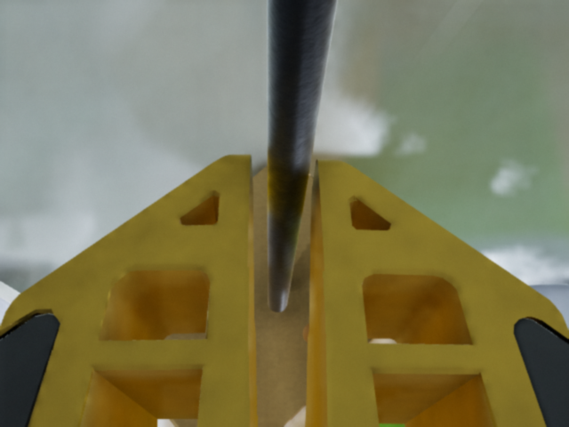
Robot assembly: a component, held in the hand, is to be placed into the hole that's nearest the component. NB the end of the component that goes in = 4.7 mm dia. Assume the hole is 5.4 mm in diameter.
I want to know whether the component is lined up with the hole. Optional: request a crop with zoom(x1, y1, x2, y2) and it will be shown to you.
zoom(190, 230, 330, 370)
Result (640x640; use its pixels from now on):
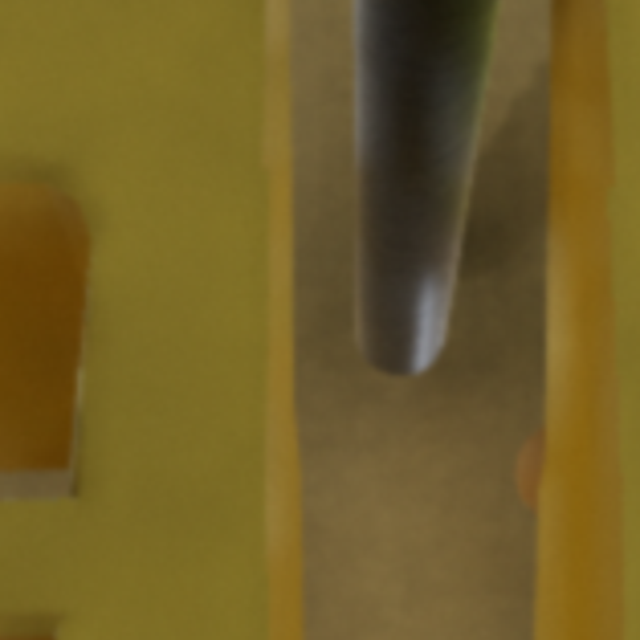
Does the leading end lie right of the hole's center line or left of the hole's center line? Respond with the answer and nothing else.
left
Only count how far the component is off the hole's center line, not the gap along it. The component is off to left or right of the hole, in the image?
Left
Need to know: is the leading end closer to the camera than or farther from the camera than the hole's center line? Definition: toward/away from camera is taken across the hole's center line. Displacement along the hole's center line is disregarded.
farther
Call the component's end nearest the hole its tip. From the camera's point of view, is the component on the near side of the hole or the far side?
The far side.
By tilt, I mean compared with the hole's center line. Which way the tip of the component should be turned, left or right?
It should be turned to the right.
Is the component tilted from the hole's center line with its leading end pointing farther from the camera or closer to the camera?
farther
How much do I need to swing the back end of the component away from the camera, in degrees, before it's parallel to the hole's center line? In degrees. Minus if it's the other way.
+4.4
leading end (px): (399, 338)
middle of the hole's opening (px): (571, 472)
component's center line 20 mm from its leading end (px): (410, 207)
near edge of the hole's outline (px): (590, 524)
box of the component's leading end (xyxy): [354, 294, 444, 382]
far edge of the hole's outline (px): (552, 420)
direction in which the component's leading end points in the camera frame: [-0.03, 0.41, 0.91]
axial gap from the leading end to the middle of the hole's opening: 2 mm
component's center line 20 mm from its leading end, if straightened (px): (340, 195)
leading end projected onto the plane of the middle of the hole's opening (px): (405, 352)
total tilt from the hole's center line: 8.7°
